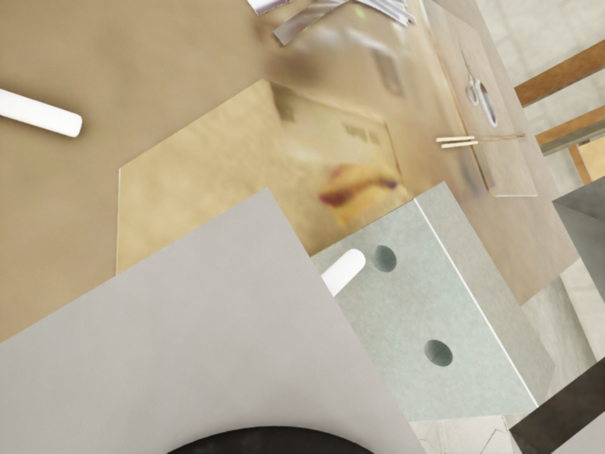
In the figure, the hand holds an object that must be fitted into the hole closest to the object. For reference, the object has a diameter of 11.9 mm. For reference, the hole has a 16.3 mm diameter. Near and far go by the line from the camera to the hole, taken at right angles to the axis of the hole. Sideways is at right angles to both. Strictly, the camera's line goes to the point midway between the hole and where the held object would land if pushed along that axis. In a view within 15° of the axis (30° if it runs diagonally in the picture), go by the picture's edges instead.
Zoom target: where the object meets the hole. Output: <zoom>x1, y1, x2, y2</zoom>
<zoom>300, 210, 420, 330</zoom>
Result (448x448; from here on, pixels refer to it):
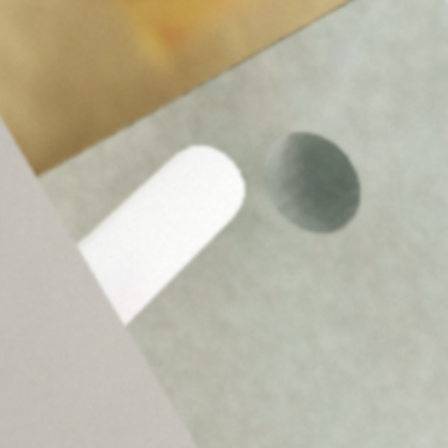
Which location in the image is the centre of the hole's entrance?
(311, 183)
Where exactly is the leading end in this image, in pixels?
(213, 177)
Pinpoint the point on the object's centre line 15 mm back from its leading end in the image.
(159, 228)
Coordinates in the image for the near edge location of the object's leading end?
(237, 159)
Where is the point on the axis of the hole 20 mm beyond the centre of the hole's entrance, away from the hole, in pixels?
(244, 232)
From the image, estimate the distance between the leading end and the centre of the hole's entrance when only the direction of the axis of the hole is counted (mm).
16.8
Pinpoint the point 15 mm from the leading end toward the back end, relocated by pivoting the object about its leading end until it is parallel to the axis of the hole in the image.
(156, 214)
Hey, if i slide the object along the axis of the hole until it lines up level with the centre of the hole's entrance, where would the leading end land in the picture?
(270, 139)
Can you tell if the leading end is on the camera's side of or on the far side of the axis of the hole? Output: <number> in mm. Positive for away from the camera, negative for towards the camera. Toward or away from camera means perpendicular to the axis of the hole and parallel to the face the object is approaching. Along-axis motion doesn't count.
1.3
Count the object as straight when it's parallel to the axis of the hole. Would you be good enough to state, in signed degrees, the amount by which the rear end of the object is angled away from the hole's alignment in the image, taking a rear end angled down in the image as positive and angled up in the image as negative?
+7°
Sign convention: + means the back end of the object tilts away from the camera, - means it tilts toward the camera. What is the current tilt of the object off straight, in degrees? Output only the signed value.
+4
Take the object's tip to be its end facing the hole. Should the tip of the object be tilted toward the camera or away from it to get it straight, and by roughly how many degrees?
Away from the camera, 4°
